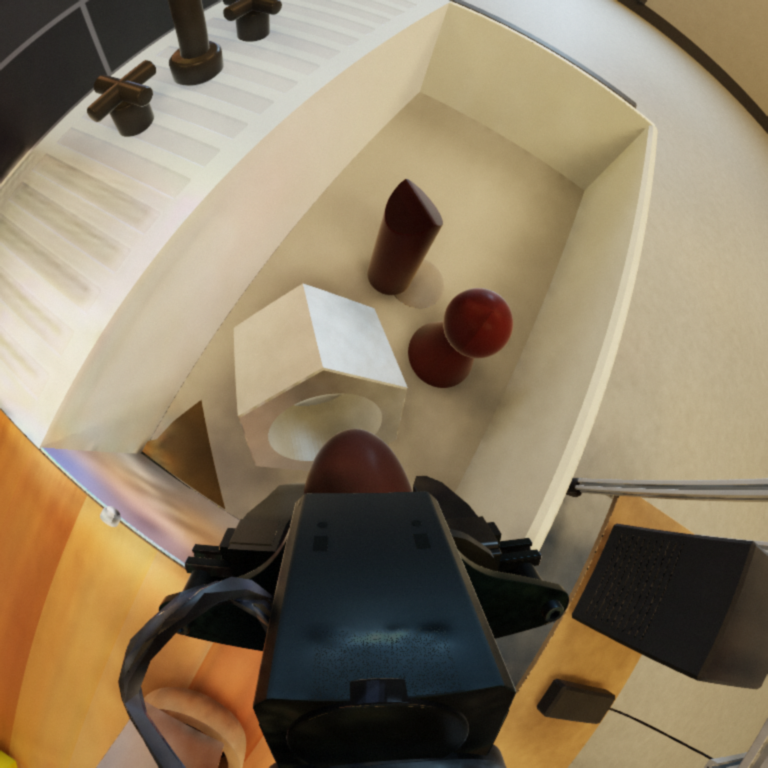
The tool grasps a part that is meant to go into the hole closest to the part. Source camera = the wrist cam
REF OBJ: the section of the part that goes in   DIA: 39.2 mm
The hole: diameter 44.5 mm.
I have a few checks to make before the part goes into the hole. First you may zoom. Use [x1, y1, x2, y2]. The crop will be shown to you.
[200, 280, 500, 580]
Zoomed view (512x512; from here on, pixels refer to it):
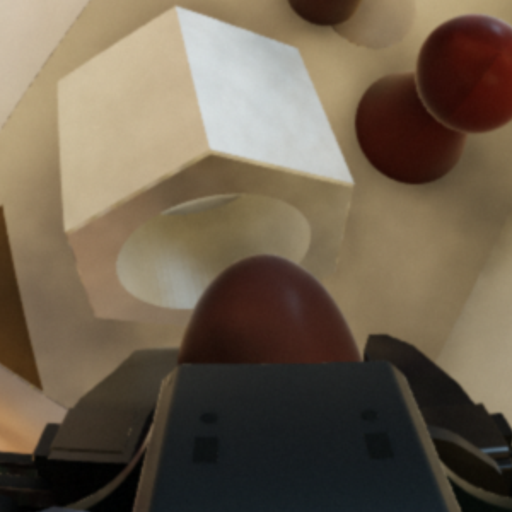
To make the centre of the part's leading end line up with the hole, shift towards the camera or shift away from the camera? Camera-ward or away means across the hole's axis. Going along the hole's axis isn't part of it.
Away
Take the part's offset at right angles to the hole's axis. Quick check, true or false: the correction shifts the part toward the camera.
False
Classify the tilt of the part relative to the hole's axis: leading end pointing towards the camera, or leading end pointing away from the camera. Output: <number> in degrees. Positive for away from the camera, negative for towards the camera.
-16
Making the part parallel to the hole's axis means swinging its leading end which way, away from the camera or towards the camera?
Away
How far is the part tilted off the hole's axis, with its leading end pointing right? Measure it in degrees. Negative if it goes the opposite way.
11
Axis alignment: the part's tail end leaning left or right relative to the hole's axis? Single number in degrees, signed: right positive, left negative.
-11
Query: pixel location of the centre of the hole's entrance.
[215, 257]
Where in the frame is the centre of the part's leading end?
[259, 256]
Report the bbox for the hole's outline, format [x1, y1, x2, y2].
[116, 193, 309, 309]
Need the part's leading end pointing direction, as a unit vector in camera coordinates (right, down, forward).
[-0.10, -0.92, 0.37]
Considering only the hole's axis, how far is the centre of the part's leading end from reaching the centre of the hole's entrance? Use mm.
6.9 mm
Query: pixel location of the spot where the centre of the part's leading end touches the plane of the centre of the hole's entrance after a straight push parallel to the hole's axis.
[251, 230]
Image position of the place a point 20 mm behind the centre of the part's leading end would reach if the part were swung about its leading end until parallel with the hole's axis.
[283, 338]
